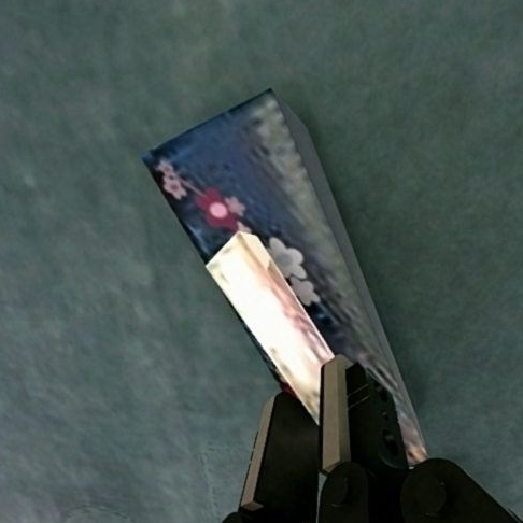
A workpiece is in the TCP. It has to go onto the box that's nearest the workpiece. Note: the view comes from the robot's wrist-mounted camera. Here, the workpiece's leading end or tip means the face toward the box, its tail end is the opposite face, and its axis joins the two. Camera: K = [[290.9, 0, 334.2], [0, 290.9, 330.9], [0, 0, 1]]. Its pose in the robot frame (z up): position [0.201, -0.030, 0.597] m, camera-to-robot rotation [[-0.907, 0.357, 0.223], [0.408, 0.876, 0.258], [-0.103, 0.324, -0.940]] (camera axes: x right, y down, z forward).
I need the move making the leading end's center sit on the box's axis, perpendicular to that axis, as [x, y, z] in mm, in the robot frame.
[0.1, 0.7, 0.0]
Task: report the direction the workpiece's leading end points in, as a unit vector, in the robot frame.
[-0.17, 0.18, -0.97]
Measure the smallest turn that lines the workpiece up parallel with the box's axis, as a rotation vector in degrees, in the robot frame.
[-10, -10, 0]
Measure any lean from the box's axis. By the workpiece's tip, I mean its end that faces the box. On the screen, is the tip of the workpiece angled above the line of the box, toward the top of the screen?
No
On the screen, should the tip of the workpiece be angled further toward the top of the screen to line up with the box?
Yes
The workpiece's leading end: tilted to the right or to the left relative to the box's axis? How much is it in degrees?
13° right
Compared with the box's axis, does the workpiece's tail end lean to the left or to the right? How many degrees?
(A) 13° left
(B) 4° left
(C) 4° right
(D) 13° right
A
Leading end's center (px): (294, 337)
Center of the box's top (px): (303, 327)
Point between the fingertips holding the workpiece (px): (320, 407)
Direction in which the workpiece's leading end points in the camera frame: [0.33, -0.22, 0.92]
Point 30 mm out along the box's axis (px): (283, 355)
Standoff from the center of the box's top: 14.5 mm
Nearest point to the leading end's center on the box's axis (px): (295, 339)
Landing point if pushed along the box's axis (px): (302, 325)
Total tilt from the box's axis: 14°
